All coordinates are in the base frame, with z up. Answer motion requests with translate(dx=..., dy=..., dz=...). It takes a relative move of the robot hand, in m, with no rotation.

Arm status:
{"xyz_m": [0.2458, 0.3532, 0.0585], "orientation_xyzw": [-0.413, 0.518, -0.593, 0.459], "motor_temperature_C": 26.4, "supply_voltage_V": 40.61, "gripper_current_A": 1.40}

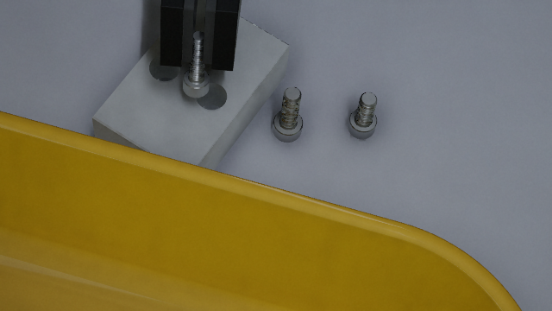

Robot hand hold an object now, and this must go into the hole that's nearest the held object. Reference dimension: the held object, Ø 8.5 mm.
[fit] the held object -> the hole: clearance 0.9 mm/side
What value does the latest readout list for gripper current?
1.40 A
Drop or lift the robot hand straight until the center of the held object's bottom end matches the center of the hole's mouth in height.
translate(dx=0.0000, dy=0.0000, dz=-0.0067)
